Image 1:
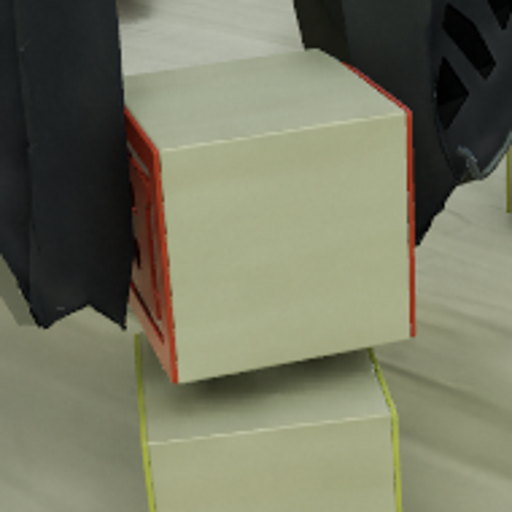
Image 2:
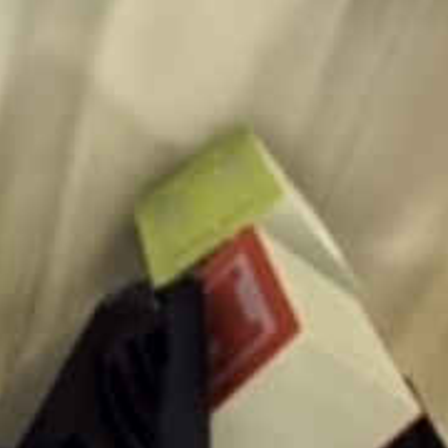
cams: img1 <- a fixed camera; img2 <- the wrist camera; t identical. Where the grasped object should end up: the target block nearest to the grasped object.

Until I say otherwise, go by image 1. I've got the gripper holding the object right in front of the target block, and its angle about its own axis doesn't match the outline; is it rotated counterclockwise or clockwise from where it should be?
It's rotated 10.9° counterclockwise from where it should be.
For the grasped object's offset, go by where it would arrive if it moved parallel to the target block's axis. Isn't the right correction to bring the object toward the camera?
Yes
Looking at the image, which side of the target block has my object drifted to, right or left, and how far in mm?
Right, 1 mm
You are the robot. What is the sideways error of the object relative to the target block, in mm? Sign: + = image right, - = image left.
+1 mm
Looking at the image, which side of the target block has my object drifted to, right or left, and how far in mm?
Right, 1 mm
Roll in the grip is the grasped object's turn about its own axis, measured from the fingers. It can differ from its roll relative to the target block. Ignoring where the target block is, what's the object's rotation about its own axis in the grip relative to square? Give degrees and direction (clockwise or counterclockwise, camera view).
7.6° clockwise
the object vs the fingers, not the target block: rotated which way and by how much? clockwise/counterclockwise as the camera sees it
clockwise, 7.6°
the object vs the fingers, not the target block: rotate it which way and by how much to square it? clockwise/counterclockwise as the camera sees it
counterclockwise, 7.6°
